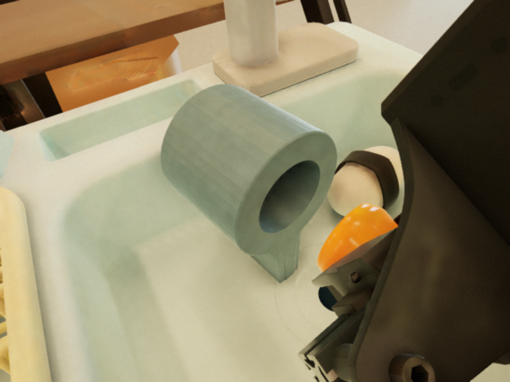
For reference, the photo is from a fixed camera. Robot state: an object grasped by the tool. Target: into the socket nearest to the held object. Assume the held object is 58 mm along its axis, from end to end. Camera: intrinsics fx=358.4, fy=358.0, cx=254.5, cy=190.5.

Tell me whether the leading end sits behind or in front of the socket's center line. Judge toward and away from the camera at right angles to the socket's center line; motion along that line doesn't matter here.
behind
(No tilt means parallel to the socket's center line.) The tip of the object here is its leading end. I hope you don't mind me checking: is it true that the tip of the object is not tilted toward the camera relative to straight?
No
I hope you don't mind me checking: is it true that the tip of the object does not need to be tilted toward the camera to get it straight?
Yes
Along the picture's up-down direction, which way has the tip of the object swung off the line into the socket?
Upward
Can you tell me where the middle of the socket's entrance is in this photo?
[291, 197]
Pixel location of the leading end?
[341, 233]
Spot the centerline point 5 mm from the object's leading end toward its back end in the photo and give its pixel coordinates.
[352, 242]
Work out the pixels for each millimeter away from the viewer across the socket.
1.2
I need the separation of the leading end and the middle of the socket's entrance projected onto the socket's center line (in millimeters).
25.2
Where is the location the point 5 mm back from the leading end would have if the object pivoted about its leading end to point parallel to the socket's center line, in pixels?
[352, 241]
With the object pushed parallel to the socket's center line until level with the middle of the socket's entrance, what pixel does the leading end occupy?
[292, 198]
